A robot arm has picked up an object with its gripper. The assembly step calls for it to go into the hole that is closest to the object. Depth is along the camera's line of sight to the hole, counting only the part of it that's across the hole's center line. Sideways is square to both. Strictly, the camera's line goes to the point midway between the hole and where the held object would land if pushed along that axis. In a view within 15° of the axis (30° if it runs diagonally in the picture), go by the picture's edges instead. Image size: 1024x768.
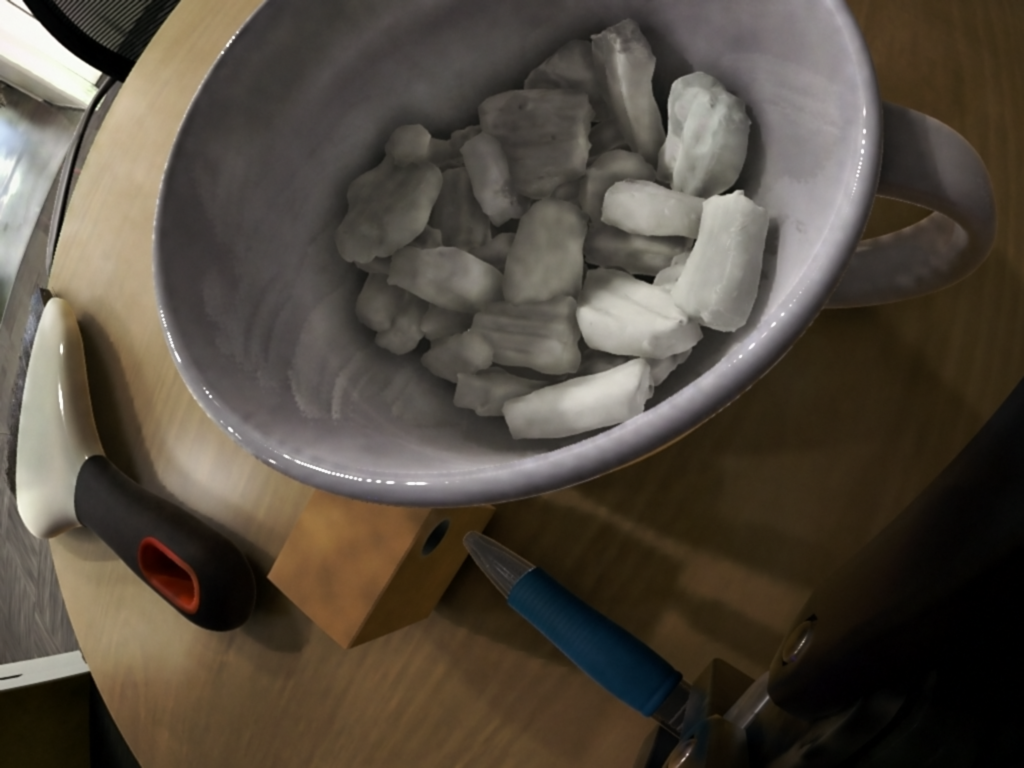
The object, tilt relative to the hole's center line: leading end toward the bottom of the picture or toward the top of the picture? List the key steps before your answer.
Leading end at [468, 536]
50 mm back along its center line: [649, 688]
If it were straight, that would be at [665, 656]
The difference has a component of 34.5 px toward the bottom of the picture
At about 5.01 px/mm, that's 34.5 / 5.01 = 6.9 mm
Its back end leans asin(6.9 / 50) = 8° that way, so its leading end points toward the top of the picture
So: Up
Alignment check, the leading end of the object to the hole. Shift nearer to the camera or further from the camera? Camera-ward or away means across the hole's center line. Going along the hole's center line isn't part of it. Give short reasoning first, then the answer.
Leading end at [468, 536], hole at [435, 537]
Gap along the axis ≈ 5.5 mm
Pushed straight in, it lands at [449, 523]
Its miss has a component of 2.5 px further from the camera
Scale that way ≈ 1.3 px/mm
Offset = 2.5 / 1.3 = 1.9 mm
So: Nearer
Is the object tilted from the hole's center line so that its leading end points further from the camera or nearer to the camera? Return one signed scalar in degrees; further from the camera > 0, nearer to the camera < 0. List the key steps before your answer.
If it were straight, the object would be seen about 76° from end-on
It's seen about 63° from end-on
Its back end leans 76 - 63 = 13° nearer to the camera, so its leading end points further from the camera
So: 13
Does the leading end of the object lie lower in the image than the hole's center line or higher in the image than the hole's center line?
Higher
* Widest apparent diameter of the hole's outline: 44 px
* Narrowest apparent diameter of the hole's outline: 13 px
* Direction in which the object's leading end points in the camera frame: [-0.70, -0.45, 0.55]
